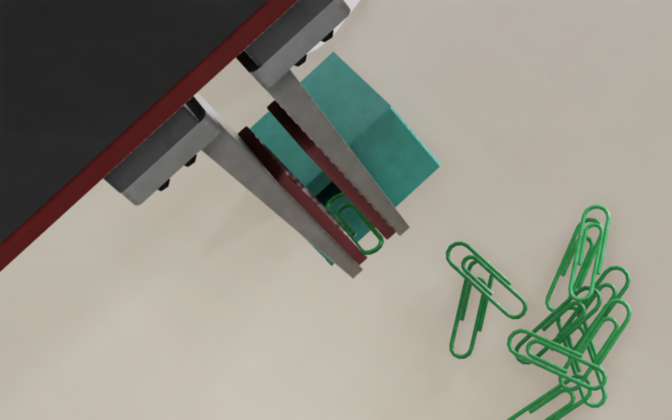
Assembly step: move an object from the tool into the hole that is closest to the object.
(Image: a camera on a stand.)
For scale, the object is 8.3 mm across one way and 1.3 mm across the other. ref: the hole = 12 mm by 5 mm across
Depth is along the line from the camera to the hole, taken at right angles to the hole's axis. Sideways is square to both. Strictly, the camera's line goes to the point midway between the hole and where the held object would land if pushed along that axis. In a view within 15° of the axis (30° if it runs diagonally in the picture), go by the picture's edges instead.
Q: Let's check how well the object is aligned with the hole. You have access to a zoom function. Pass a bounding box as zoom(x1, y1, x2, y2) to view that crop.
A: zoom(270, 140, 400, 270)
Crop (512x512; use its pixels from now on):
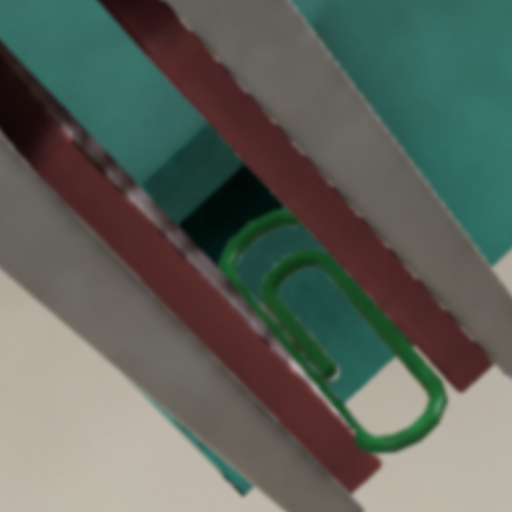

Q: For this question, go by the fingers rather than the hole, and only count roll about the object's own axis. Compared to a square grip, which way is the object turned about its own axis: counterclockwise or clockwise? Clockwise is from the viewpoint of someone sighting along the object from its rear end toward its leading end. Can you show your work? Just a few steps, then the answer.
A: Across its leading end, its midline runs from (214, 250) to (286, 201)
Square in the fingers, that would run from (217, 255) to (282, 196)
So it's rolled about 10° clockwise
Final answer: Clockwise

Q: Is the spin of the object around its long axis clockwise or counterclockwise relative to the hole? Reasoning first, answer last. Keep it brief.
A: Across its leading end, its midline runs from (214, 250) to (286, 201)
Matched to the hole, that would run from (217, 255) to (282, 196)
So it's rolled about 10° clockwise
Final answer: Clockwise

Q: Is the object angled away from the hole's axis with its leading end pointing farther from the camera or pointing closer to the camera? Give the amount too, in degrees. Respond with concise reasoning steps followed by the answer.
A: Leading end at (250, 226)
30 mm back along its center line: (426, 432)
If it were straight, that would be at (437, 438)
The difference has a component of 11.6 px closer to the camera
At about 11.88 px/mm, that's 11.6 / 11.88 = 1.0 mm
Its rear end leans asin(1.0 / 30) = 2° that way, so its leading end points farther from the camera
Final answer: Farther, 2°

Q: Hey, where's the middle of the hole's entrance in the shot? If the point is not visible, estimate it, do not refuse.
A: (214, 231)

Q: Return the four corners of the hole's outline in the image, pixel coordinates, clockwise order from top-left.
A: (130, 269), (258, 150), (297, 193), (170, 311)

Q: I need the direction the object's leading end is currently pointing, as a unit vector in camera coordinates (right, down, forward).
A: [-0.38, -0.45, 0.81]

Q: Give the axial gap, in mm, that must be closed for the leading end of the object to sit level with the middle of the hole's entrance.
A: 2.4 mm

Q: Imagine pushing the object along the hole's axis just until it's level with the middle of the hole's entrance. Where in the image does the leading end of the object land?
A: (236, 210)

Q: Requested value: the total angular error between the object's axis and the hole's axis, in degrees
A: 2°
